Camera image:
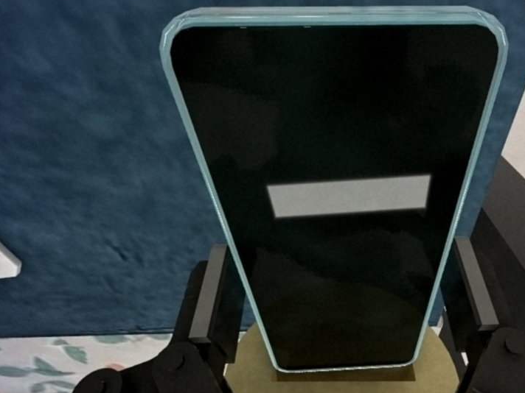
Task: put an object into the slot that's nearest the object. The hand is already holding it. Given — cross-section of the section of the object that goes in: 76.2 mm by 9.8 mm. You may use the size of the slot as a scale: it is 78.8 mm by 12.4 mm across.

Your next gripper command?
Swing the object's back end 4° right and 4° to the far side, pivoting on its leading end. Shift the object 4 mm to the near side. Then slide it straight in.
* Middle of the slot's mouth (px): (344, 371)
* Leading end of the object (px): (345, 361)
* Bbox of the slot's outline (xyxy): [270, 361, 416, 381]
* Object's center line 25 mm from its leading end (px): (345, 337)
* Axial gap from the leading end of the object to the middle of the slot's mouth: 3 mm
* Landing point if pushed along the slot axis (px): (345, 364)
